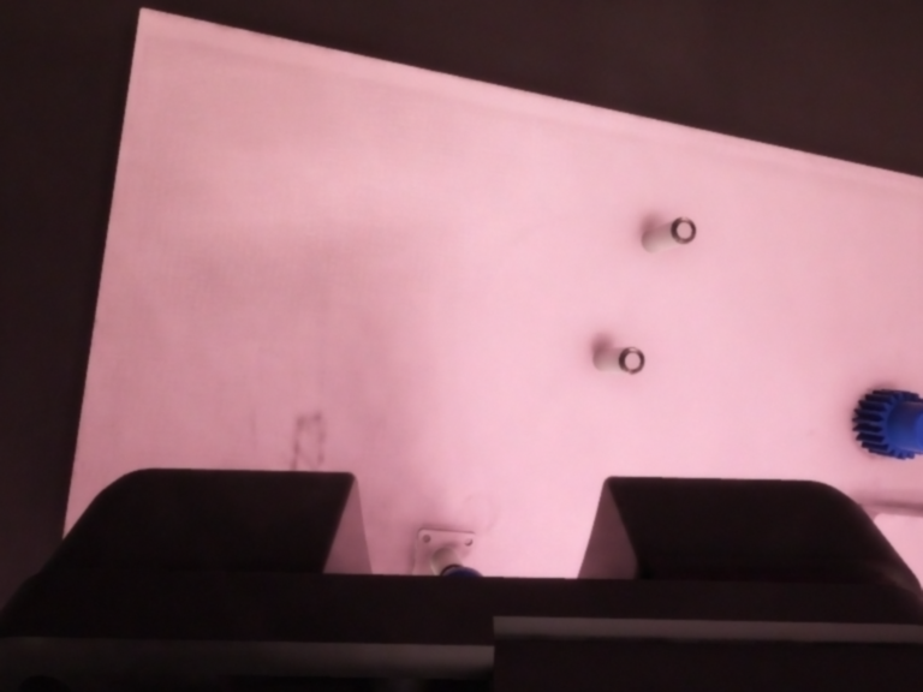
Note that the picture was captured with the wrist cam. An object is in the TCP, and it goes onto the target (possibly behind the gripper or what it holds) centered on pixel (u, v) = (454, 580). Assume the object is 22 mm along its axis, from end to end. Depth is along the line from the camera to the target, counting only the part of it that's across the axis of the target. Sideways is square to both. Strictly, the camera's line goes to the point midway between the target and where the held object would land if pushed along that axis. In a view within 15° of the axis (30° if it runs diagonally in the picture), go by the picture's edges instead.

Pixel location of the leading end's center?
(462, 595)
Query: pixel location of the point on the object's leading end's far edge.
(475, 621)
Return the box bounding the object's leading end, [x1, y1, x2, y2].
[433, 566, 491, 624]
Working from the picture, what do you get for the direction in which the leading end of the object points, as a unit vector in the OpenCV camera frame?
[0.00, 0.06, 1.00]
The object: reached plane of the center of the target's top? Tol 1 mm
No
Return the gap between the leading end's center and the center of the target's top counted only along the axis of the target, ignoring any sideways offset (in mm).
10
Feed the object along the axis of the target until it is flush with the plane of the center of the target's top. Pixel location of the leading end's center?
(455, 581)
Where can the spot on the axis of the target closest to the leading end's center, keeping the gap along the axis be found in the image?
(461, 594)
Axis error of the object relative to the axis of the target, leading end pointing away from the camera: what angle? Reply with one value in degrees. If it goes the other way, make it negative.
8.0
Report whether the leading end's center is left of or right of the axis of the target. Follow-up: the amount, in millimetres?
0 mm
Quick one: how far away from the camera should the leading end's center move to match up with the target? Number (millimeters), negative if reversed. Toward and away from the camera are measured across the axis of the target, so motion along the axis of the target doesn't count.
0
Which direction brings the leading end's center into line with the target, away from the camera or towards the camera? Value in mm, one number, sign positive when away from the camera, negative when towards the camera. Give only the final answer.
0
